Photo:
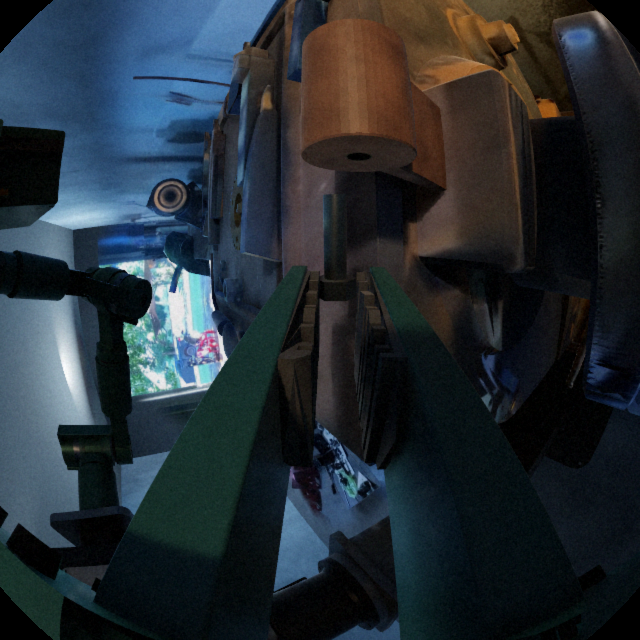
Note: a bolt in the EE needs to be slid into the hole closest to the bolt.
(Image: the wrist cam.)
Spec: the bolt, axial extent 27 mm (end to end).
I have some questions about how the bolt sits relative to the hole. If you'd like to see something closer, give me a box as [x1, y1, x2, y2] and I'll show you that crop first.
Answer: [240, 90, 480, 330]
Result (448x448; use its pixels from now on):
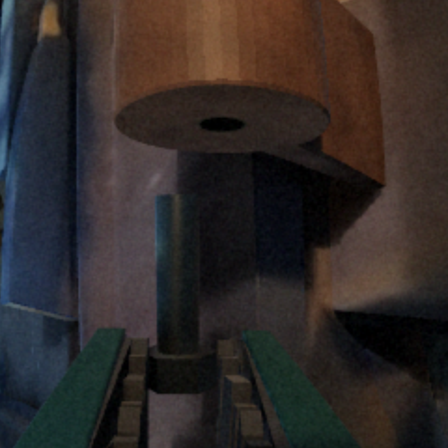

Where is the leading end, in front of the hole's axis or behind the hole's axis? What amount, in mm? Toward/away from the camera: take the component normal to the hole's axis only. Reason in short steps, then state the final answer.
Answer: Leading end at (176, 195), hole at (221, 124)
Gap along the axis ≈ 12.2 mm
Pushed straight in, it lands at (175, 113)
Its miss has a component of 11.5 px toward the viewer
Scale that way ≈ 2.25 px/mm
Offset = 11.5 / 2.25 = 5.1 mm
So: 5.1 mm in front

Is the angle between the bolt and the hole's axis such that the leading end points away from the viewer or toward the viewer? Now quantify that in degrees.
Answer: 9° toward
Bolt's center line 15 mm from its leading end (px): (177, 302)
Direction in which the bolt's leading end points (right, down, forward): [-0.02, -0.93, -0.37]
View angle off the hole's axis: 71°
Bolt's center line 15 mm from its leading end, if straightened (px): (177, 303)
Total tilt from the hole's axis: 9°
